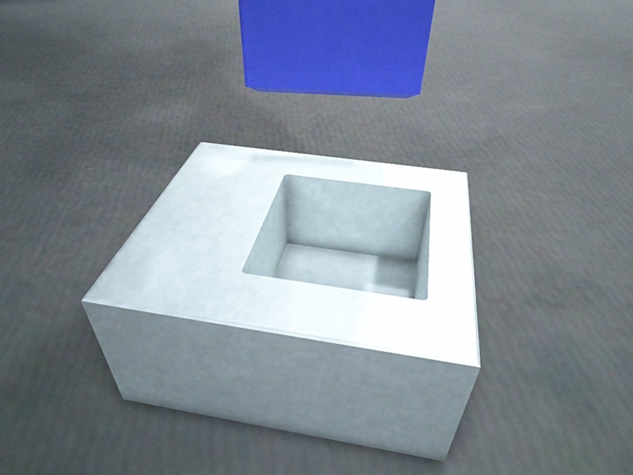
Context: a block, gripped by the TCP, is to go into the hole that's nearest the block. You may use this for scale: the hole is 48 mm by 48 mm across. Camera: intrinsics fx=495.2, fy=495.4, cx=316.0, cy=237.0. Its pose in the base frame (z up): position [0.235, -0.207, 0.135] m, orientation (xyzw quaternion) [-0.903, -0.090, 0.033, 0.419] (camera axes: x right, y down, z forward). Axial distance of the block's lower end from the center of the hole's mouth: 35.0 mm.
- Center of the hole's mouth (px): (345, 228)
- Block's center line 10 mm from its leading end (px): (336, 29)
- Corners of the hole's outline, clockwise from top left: (284, 173), (430, 191), (427, 300), (240, 272)
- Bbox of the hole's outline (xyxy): [240, 173, 430, 300]
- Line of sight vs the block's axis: 69 degrees
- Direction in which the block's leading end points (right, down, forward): [-0.02, 0.76, 0.65]
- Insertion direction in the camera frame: [-0.02, 0.76, 0.65]
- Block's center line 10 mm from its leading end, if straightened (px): (336, 29)
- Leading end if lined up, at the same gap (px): (353, 116)
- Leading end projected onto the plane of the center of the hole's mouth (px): (331, 165)
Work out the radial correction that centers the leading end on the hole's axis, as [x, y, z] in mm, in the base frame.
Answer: [9.8, -32.2, 0.0]
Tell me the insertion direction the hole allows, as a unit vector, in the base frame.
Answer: [0.00, 0.00, -1.00]
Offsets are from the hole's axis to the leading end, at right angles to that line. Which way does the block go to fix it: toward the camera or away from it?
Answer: Toward the camera, 33.2 mm.
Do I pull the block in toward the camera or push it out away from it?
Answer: Pull it in toward the camera, 33.2 mm.
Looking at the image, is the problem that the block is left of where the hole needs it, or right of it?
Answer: It's left of it.
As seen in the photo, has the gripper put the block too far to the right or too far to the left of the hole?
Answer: It has put it too far to the left.
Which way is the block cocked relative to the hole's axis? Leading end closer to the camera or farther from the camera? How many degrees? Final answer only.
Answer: 0 degrees
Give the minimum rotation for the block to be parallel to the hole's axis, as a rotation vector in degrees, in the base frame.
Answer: [0, 0, 0]
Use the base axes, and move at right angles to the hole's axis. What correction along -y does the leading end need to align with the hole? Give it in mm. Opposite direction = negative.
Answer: 32.2
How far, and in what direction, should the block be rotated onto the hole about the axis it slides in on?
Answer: 7 degrees clockwise
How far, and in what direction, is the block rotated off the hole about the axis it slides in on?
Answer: 7 degrees counterclockwise
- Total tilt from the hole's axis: 0 degrees
